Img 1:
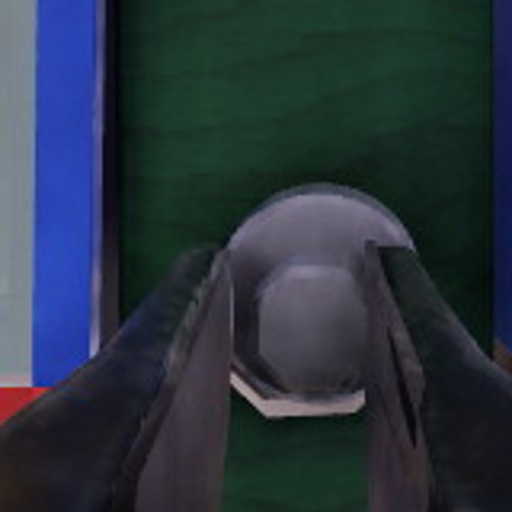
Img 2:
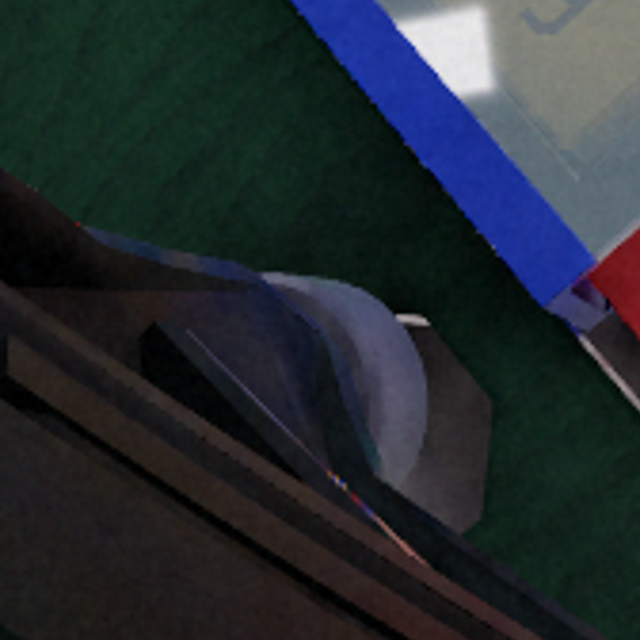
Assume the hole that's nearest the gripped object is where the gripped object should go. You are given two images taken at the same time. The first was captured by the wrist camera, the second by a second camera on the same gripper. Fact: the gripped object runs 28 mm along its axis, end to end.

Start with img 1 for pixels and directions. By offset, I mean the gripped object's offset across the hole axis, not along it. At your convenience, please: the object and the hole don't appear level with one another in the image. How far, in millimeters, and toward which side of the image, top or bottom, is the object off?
Toward the top, 5 mm

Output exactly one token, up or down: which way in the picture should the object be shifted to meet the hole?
down

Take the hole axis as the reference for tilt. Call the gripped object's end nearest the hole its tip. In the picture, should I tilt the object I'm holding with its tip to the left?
Yes

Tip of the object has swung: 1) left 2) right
2

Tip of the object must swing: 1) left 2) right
1

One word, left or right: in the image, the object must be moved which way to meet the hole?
left

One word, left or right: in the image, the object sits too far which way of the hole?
right

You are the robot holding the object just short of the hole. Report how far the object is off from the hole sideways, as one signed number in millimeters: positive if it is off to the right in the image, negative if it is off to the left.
+1 mm
